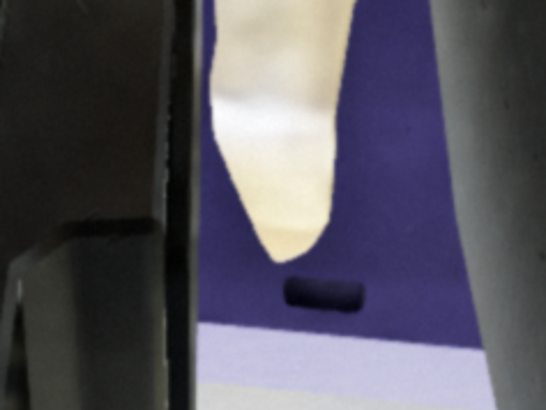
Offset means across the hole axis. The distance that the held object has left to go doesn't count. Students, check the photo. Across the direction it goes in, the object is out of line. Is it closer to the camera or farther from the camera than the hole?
Closer
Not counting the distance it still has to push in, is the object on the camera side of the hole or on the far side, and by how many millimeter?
On the camera side, 4.3 mm.
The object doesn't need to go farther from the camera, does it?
Yes, it does.
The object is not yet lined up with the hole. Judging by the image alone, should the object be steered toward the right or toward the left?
Toward the right
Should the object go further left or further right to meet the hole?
right
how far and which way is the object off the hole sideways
5.5 mm left
